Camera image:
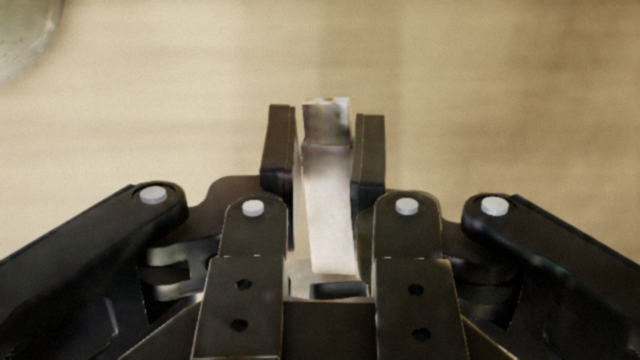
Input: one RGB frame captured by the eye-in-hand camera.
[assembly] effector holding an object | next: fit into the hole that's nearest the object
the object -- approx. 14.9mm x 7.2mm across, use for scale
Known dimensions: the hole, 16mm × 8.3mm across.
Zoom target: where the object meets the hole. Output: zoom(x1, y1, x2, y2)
zoom(220, 90, 490, 360)
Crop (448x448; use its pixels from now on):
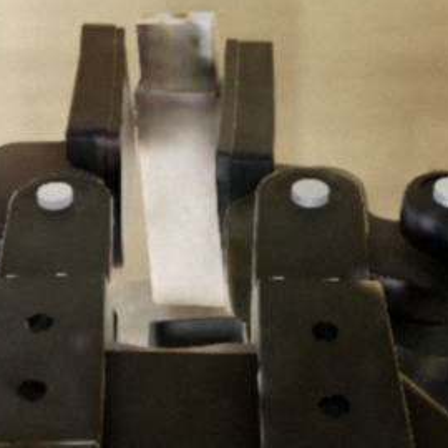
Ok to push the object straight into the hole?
Not yet. Roll the object 8 deg counterclockwise, as seen from its tail end. Shift the object 6.2 mm to the near side. Then push it straight in.
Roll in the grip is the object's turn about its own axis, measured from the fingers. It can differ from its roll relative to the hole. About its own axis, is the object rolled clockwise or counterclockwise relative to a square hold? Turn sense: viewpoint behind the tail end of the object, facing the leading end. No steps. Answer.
Clockwise
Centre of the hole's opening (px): (200, 335)
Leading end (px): (196, 298)
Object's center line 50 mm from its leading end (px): (178, 37)
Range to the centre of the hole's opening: 18.7 cm
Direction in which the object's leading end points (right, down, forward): [0.07, 0.87, 0.49]
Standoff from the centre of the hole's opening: 3.3 mm
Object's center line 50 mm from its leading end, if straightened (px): (171, 43)
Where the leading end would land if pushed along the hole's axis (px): (198, 312)
